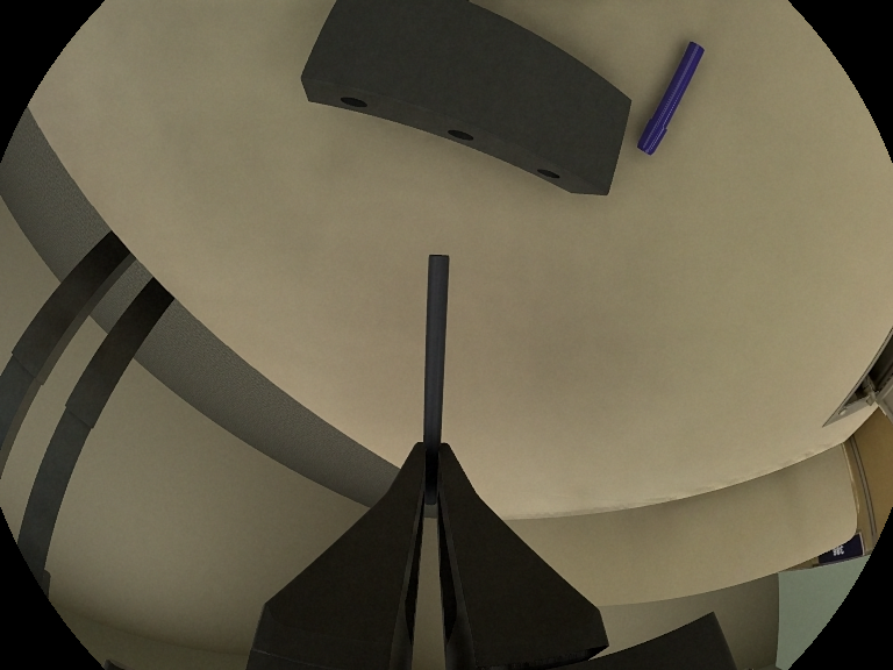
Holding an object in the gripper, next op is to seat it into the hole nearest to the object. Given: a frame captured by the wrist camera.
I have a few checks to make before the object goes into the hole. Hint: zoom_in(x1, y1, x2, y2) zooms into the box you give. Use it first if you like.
zoom_in(340, 80, 640, 380)
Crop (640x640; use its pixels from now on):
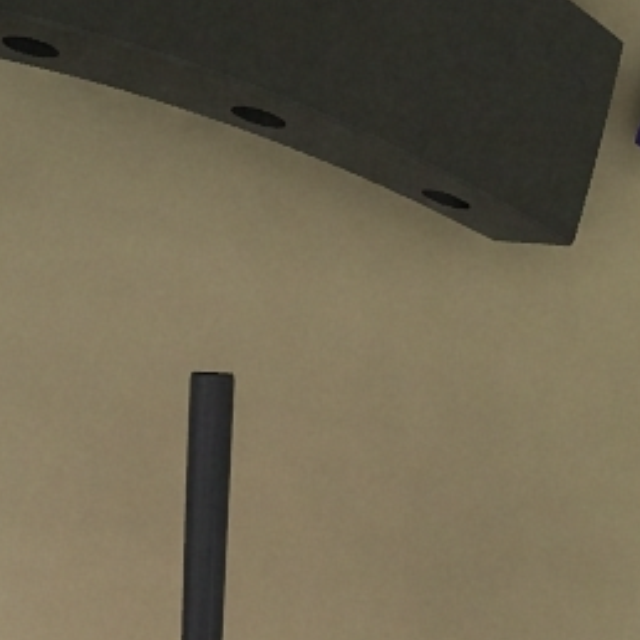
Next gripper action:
Tilt the object's tail end 14 deg to the left and 4 deg away from the viewer, pivoting on its leading end. Shift the object 3.9 mm to the left. Then push it straight in.
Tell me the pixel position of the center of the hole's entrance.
(258, 117)
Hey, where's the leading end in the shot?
(212, 372)
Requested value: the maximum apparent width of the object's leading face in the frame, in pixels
45
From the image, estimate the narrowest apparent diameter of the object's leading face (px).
1
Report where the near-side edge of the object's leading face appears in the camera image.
(212, 373)
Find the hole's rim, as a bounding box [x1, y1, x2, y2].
[230, 106, 286, 128]
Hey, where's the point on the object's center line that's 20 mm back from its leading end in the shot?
(206, 529)
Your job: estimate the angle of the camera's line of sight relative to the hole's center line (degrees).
74
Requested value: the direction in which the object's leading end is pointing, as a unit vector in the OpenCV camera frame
[0.05, -0.96, -0.26]
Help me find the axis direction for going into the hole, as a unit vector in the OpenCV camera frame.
[0.29, -0.91, -0.30]
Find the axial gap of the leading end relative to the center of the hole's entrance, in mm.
32.6
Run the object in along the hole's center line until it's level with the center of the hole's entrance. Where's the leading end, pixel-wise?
(289, 126)
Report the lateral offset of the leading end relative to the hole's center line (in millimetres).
3.9
